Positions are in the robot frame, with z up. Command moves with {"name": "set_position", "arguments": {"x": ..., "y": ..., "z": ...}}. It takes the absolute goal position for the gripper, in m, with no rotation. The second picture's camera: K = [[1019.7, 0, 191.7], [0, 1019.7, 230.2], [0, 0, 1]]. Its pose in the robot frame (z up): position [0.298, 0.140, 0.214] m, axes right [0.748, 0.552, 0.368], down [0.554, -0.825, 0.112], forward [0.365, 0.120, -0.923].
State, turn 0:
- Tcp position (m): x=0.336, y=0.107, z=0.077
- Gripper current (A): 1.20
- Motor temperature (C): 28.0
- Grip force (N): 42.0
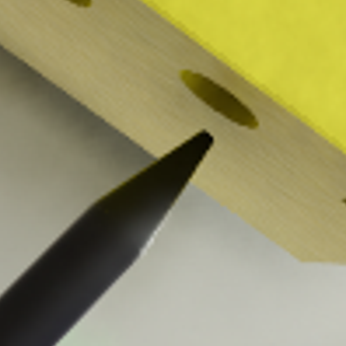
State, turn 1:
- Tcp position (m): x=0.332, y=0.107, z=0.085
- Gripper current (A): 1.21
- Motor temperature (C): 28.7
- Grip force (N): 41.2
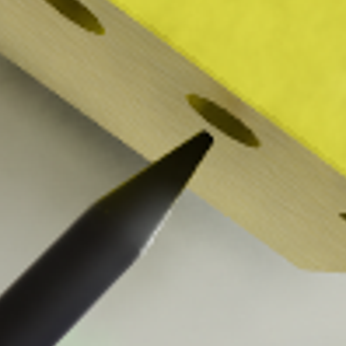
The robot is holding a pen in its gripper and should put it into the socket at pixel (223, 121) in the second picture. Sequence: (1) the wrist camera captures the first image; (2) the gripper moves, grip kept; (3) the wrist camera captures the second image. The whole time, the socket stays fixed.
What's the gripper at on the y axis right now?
0.107
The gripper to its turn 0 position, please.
{"name": "set_position", "arguments": {"x": 0.336, "y": 0.107, "z": 0.077}}
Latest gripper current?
1.21 A
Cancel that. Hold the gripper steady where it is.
{"name": "set_position", "arguments": {"x": 0.332, "y": 0.107, "z": 0.085}}
